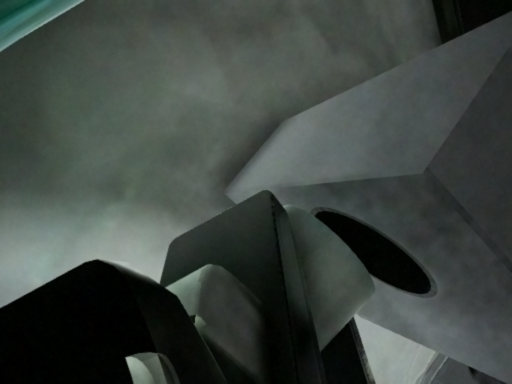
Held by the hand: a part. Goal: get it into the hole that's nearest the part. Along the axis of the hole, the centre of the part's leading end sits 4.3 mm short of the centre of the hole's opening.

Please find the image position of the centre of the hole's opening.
(368, 253)
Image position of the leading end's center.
(326, 249)
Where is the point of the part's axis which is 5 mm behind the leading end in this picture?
(308, 268)
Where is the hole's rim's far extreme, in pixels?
(356, 265)
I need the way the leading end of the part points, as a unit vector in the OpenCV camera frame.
[0.72, -0.65, 0.23]
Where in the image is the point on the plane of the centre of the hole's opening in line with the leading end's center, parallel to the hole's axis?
(339, 231)
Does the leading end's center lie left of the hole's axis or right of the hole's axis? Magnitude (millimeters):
6.6 mm left
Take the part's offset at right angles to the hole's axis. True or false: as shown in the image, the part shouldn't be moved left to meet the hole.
True
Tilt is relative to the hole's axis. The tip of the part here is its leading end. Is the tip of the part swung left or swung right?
It's swung right.
